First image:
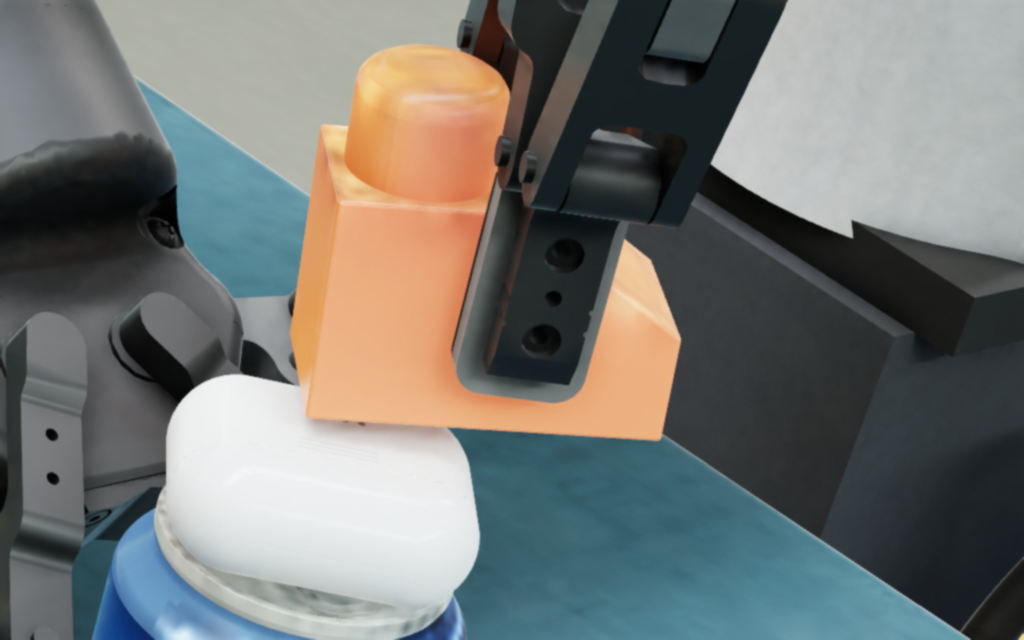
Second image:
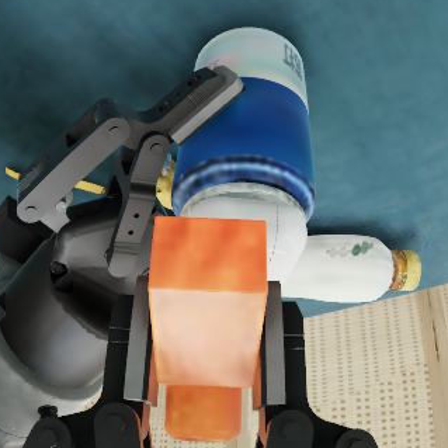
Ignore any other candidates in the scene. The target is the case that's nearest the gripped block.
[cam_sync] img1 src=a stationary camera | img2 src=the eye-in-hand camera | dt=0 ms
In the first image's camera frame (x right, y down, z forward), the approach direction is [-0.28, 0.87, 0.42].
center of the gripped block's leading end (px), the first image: (473, 387)
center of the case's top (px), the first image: (337, 435)
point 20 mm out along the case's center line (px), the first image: (368, 332)
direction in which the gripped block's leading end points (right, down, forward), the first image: [-0.16, 0.88, 0.46]
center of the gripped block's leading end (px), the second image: (209, 259)
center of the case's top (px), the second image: (241, 273)
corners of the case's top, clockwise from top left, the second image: (201, 243), (297, 251), (272, 297), (195, 291)
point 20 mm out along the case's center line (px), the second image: (240, 321)
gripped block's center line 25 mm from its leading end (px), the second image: (206, 334)
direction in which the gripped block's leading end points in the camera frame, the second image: [0.02, -0.92, 0.38]
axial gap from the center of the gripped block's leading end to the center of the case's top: 7.2 mm
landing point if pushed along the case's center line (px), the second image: (211, 240)
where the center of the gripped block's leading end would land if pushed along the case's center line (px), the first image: (461, 423)
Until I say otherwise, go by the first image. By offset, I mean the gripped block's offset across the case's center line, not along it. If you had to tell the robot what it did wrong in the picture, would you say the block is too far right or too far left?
I'd say it's too far right.
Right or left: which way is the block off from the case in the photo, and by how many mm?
Right, 19.6 mm
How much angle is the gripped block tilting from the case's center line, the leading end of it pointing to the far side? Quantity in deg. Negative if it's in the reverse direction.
3
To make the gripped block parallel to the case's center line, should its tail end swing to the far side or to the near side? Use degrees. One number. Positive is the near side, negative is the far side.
-3
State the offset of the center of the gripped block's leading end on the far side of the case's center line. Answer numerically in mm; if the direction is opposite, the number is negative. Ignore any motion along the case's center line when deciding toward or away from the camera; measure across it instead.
18.0
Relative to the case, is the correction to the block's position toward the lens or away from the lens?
Toward the lens
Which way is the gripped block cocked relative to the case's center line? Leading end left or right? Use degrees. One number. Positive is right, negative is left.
7
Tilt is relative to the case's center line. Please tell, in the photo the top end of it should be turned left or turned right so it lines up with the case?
right
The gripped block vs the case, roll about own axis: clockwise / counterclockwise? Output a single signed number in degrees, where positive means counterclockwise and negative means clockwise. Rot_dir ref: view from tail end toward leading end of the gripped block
4
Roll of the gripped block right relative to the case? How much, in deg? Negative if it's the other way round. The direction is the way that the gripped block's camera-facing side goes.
4
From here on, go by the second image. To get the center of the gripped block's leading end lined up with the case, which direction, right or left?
right
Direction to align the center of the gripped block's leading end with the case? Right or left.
right
